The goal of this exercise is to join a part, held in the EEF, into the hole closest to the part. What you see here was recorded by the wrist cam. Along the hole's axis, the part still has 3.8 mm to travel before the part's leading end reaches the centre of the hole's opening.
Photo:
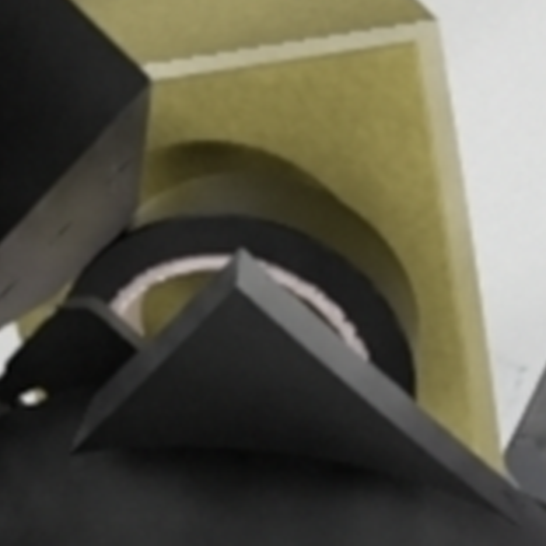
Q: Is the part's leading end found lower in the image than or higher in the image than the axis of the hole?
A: lower
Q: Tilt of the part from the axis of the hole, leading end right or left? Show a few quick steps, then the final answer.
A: Leading end at [253, 328]
10 mm back along its center line: [241, 356]
If it were straight, that would be at [235, 353]
The difference has a component of 6.7 px right
At about 6.28 px/mm, that's 6.7 / 6.28 = 1.1 mm
Its rear end leans asin(1.1 / 10) = 6° that way, so its leading end points left
So: left
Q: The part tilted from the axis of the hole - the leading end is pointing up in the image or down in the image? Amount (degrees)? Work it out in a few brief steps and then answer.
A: Leading end at [253, 328]
10 mm back along its center line: [241, 356]
If it were straight, that would be at [235, 353]
The difference has a component of 2.3 px down in the image
At about 5.78 px/mm, that's 2.3 / 5.78 = 0.4 mm
Its rear end leans asin(0.4 / 10) = 2° that way, so its leading end points up in the image
So: 2 deg up
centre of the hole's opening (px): [221, 301]
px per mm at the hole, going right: 5.7
